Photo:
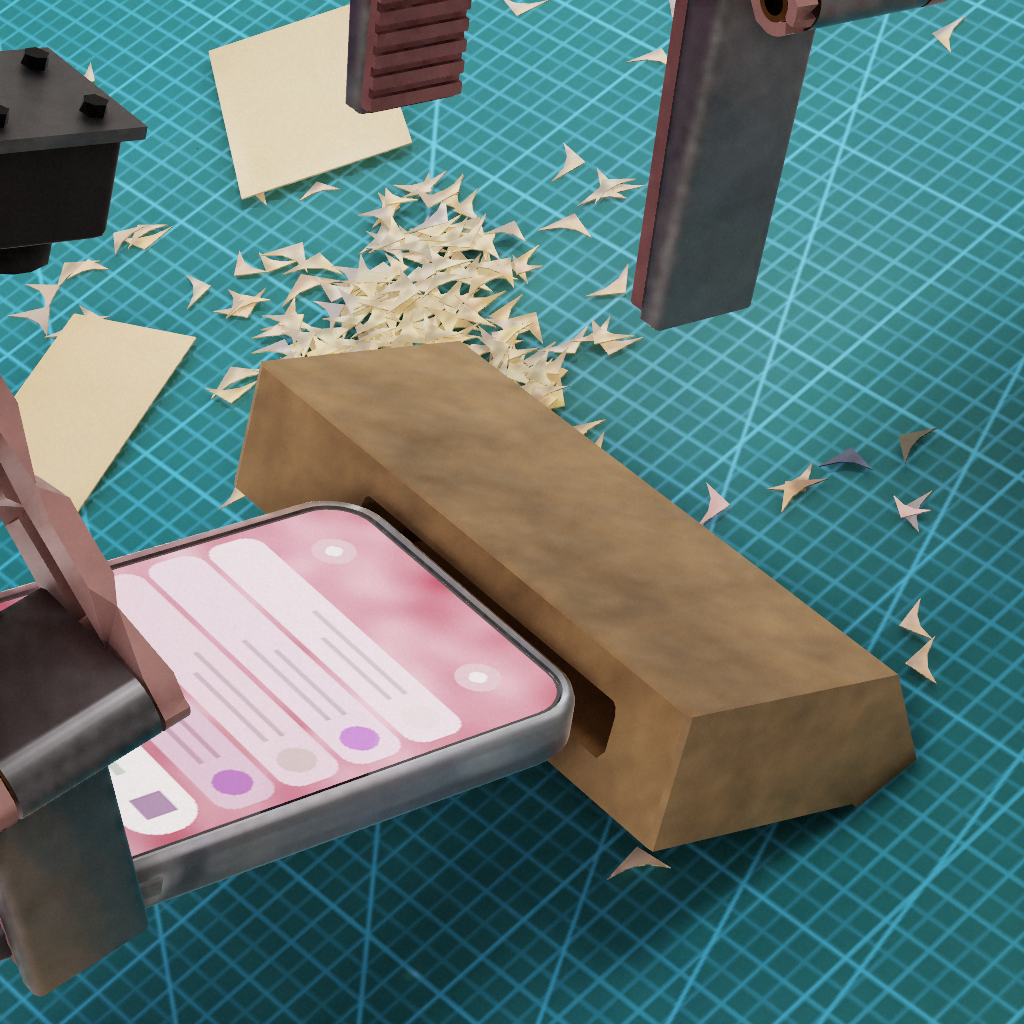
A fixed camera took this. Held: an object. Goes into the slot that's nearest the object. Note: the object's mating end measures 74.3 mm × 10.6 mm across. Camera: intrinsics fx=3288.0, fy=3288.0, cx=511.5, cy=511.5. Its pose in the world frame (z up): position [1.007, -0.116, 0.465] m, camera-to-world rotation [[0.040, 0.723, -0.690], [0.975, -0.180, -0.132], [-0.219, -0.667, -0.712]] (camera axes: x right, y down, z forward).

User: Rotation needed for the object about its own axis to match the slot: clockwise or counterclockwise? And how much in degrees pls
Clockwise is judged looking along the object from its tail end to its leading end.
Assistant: counterclockwise, 1.0°
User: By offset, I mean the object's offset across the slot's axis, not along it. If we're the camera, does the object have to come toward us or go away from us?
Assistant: away from us
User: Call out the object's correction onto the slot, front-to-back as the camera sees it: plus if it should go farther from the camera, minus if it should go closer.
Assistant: +1.1 mm
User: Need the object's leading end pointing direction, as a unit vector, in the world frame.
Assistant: [-0.53, 0.74, -0.42]
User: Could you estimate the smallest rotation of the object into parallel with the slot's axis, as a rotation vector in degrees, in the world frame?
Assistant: [-6, -5, -1]
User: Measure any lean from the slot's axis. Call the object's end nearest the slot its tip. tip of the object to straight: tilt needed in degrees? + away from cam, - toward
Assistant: +4.3°
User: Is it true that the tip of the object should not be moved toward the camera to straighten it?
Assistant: Yes
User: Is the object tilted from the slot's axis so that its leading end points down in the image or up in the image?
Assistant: up
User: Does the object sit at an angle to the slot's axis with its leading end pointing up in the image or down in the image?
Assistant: up
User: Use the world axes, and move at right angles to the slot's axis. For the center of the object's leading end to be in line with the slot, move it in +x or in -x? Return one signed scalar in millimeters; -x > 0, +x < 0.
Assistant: -0.9
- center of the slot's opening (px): (478, 622)
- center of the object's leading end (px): (469, 613)
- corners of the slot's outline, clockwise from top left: (364, 492), (618, 705), (601, 762), (351, 547)
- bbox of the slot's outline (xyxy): [351, 492, 618, 762]
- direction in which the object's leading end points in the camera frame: [0.79, -0.24, 0.57]
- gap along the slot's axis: 2.6 mm
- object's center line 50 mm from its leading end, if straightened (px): (235, 653)
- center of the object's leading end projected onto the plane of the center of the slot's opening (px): (480, 611)
